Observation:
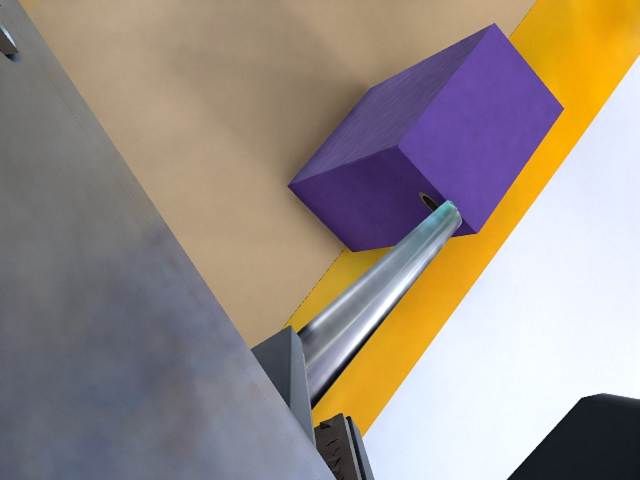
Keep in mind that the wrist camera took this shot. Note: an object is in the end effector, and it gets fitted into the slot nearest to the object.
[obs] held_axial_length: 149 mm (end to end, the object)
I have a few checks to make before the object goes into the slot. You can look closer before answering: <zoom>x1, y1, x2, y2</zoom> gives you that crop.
<zoom>370, 160, 550, 340</zoom>
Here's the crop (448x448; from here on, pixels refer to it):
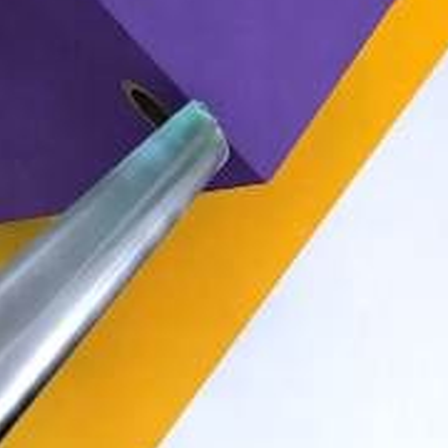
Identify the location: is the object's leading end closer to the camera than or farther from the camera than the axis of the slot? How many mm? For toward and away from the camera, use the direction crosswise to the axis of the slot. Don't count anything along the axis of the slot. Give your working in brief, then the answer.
Leading end at (213, 125), slot at (166, 125)
Gap along the axis ≈ 1.1 mm
Pushed straight in, it lands at (218, 117)
Its miss has a component of 36.6 px closer to the camera
Scale that way ≈ 4.34 px/mm
Offset = 36.6 / 4.34 = 8.4 mm
So: Closer, 8.4 mm
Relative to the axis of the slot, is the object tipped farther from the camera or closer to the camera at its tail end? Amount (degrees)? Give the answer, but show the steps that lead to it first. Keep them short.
If it were straight, the object would be seen about 61° from end-on
It's seen about 42° from end-on
Its tail end leans 61 - 42 = 19° closer to the camera, so its leading end points farther from the camera
So: Closer, 19°
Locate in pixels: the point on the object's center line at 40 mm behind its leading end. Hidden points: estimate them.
(21, 327)
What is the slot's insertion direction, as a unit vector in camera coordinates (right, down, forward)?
[0.58, -0.73, 0.37]
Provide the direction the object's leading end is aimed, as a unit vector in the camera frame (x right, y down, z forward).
[0.58, -0.52, 0.63]
